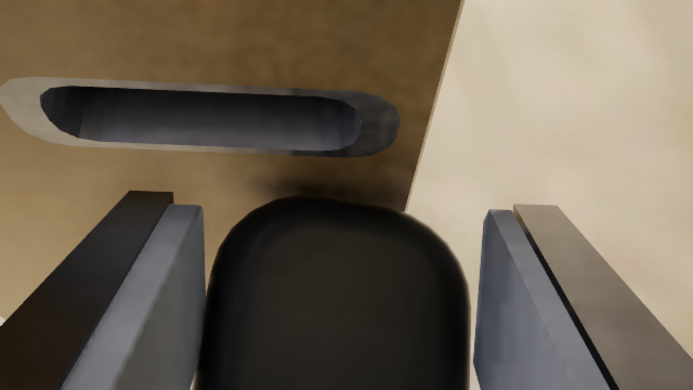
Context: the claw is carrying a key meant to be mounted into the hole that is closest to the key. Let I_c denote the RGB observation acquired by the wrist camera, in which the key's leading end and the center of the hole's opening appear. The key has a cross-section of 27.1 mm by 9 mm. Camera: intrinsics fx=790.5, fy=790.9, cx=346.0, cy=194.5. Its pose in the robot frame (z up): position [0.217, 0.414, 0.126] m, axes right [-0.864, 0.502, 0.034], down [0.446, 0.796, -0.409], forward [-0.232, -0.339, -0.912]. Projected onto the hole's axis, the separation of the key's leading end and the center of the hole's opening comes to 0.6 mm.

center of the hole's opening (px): (203, 120)
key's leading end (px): (350, 207)
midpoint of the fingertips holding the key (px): (341, 276)
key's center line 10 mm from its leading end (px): (341, 296)
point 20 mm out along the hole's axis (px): (177, 344)
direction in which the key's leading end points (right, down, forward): [0.09, -0.91, 0.42]
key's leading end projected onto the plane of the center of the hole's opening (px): (350, 202)
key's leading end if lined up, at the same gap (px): (202, 126)

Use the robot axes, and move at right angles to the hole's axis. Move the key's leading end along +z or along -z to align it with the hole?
+z

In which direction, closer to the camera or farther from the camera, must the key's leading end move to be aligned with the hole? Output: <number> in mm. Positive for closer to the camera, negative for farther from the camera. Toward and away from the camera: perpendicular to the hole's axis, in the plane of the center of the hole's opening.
15.7

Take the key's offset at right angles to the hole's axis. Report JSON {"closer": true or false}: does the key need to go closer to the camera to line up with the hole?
{"closer": true}

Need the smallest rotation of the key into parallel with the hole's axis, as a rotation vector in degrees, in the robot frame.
[0, 0, 4]

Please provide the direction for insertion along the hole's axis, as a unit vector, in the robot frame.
[-0.53, -0.85, 0.00]

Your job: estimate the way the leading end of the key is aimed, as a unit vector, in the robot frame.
[-0.58, -0.82, -0.01]

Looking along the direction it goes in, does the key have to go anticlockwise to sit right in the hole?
Yes

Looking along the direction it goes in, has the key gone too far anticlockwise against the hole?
No

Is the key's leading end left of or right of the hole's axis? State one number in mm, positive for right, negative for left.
14.7

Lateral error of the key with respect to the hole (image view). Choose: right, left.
Right

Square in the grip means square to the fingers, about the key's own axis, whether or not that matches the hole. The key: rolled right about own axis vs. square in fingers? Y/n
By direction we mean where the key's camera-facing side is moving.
yes

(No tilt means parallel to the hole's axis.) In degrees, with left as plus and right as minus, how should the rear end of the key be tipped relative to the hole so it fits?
-4°
